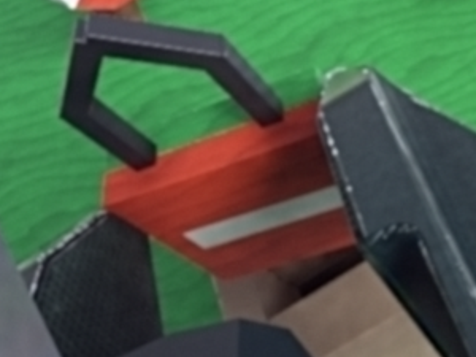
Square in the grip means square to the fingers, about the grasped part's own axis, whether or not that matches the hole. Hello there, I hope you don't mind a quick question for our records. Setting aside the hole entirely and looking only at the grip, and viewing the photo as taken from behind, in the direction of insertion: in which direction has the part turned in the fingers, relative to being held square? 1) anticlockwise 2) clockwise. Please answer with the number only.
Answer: 2
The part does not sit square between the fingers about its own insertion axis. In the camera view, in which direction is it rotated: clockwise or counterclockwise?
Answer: Clockwise
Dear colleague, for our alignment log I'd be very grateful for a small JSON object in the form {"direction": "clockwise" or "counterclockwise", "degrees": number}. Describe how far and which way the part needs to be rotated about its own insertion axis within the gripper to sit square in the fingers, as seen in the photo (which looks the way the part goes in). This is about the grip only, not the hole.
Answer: {"direction": "counterclockwise", "degrees": 12}
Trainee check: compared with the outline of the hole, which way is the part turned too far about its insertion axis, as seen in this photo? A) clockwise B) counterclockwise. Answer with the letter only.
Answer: A
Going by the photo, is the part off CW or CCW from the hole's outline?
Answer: It's off 14° CW.
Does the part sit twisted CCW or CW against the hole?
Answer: It sits twisted 14° CW.
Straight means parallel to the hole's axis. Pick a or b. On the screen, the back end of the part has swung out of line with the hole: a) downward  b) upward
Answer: b
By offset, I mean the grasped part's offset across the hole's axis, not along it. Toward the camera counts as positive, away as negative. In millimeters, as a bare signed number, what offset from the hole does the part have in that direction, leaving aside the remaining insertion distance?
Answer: 1
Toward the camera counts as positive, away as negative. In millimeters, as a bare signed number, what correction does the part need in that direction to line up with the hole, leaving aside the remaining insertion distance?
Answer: -1
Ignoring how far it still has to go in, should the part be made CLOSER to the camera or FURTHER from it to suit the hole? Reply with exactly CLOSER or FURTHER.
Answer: FURTHER
